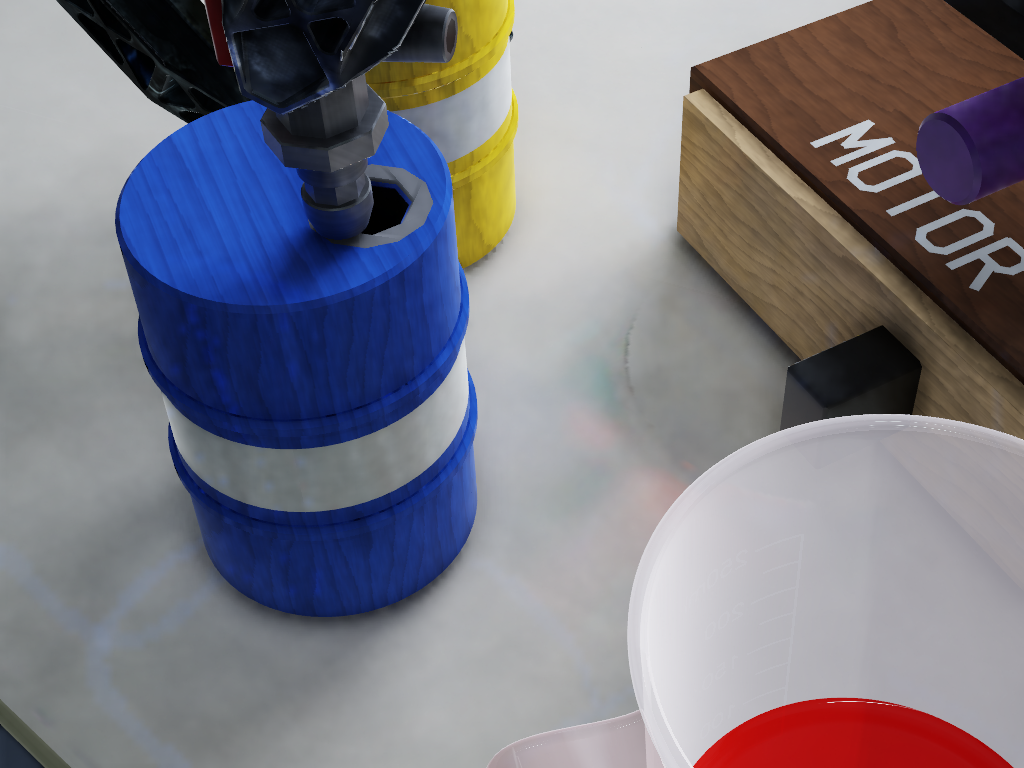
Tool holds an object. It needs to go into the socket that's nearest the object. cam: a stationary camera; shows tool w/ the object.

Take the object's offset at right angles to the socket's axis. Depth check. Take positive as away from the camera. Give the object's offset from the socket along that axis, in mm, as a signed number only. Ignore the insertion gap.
-4.9
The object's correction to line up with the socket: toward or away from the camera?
Away
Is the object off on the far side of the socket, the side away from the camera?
No
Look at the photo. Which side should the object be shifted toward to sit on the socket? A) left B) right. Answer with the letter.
B
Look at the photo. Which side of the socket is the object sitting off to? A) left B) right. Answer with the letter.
A
